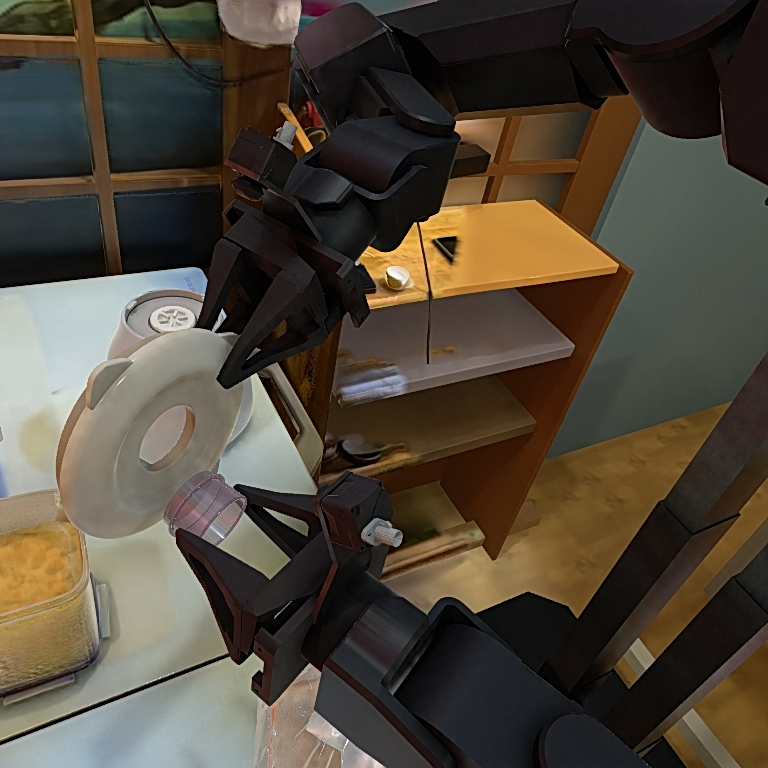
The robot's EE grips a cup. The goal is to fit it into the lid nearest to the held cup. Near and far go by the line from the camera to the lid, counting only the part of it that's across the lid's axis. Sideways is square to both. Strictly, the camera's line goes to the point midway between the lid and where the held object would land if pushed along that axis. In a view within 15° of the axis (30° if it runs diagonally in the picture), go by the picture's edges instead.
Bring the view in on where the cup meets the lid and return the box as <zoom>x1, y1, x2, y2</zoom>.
<zoom>0, 260, 410, 670</zoom>
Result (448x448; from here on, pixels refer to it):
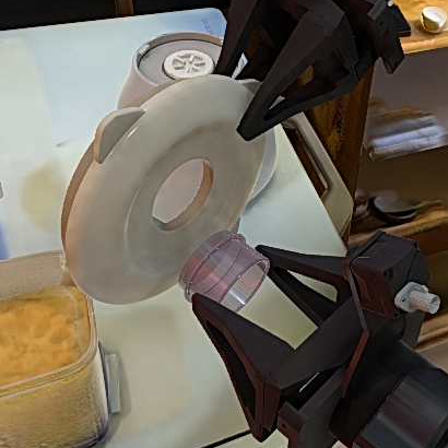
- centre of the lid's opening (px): (192, 200)
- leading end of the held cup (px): (205, 259)
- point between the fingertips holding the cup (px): (226, 275)
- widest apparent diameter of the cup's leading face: 74 px
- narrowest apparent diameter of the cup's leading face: 26 px
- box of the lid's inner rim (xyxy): [124, 125, 248, 273]
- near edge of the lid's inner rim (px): (151, 171)
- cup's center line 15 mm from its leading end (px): (224, 275)
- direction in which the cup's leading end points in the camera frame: [-0.80, -0.55, 0.24]
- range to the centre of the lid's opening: 41.0 cm
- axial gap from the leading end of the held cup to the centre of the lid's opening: 13.1 mm
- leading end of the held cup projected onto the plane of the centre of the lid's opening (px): (188, 248)
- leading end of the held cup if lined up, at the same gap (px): (210, 210)
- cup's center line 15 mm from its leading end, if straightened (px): (225, 272)

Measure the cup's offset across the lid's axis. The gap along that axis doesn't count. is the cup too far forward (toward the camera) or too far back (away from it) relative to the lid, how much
too far back, 26.0 mm

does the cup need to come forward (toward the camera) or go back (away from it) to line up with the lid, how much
forward, 26.0 mm

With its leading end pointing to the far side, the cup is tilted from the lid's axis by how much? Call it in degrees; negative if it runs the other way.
-7

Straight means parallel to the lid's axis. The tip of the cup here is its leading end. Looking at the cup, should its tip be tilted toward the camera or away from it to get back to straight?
away

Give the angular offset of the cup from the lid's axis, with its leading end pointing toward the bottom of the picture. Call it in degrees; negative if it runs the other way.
-6

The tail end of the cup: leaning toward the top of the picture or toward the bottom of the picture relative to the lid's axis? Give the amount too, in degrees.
6° down
